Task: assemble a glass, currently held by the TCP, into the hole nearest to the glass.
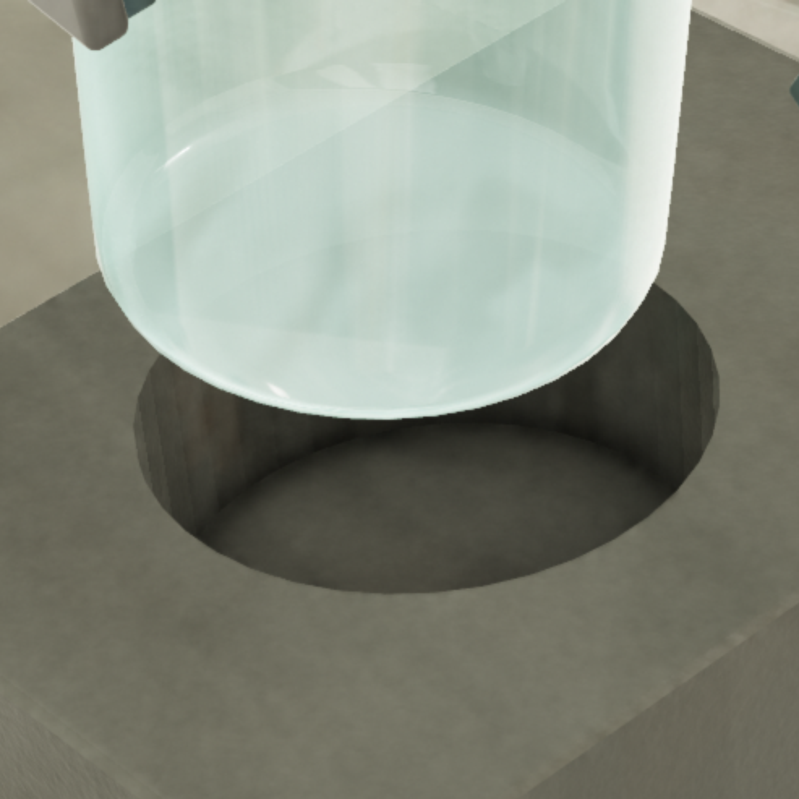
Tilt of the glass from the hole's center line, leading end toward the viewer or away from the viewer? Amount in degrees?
away, 2 degrees
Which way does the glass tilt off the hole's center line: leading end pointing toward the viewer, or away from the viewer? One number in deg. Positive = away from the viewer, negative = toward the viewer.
2
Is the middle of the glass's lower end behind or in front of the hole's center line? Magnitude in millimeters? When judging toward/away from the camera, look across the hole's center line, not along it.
behind, 6 mm
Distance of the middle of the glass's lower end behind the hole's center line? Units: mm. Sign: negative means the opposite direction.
6
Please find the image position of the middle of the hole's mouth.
(424, 401)
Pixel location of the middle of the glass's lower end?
(378, 250)
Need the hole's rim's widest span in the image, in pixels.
586 px
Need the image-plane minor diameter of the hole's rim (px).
359 px
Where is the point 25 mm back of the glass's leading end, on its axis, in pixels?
(378, 18)
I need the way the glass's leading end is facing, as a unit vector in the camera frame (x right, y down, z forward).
[0.04, 0.76, 0.65]
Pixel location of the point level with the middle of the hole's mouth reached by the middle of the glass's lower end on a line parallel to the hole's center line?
(391, 367)
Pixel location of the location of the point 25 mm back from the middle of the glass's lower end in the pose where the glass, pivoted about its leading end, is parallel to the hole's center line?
(352, 15)
